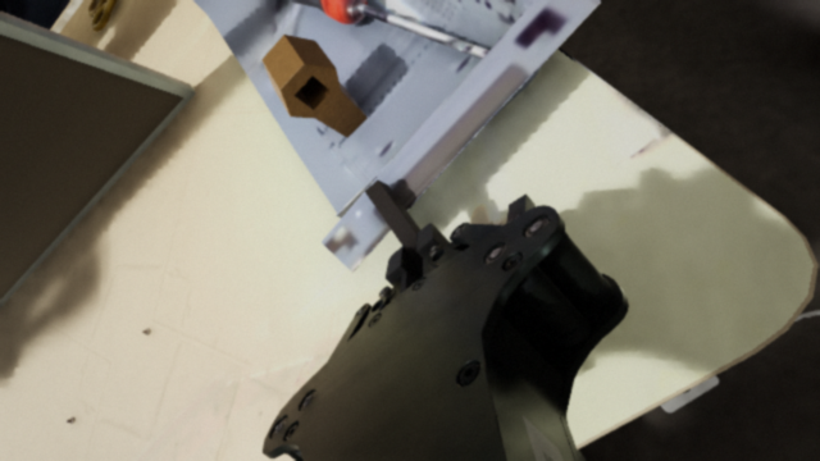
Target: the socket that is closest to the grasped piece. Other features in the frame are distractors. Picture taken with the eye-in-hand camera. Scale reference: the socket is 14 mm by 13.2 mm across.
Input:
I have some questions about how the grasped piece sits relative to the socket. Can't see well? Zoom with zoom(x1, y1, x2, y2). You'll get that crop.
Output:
zoom(220, 50, 460, 290)
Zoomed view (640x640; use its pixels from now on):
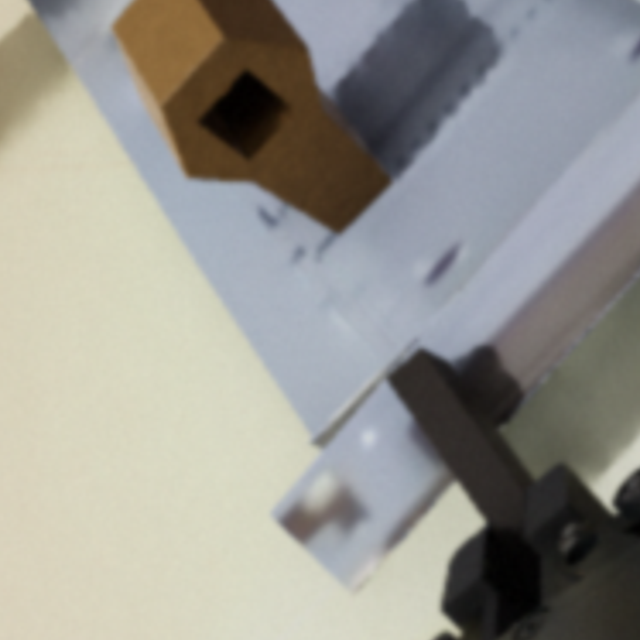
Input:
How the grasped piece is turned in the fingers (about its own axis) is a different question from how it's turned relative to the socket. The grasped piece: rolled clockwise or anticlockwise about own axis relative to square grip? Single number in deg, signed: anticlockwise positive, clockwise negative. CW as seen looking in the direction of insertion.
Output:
-0.5
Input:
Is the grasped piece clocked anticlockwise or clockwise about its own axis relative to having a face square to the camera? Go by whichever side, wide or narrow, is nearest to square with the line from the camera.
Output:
Anticlockwise
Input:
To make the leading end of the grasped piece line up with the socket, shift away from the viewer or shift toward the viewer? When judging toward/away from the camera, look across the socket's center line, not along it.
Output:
Toward
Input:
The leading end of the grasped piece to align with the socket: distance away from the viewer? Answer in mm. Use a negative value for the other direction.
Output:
-4
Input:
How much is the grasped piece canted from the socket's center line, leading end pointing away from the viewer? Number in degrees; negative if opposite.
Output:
-9.4
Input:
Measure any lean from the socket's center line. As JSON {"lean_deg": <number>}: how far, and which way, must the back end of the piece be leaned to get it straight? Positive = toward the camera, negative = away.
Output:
{"lean_deg": 9.4}
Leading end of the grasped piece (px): (415, 367)
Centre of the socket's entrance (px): (247, 116)
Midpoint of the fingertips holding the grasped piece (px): (546, 547)
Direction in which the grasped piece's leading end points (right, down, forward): [-0.54, -0.78, 0.32]
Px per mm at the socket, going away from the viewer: 4.6
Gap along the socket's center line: 66 mm
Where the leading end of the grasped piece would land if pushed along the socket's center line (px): (257, 129)
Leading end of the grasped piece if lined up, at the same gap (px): (407, 356)
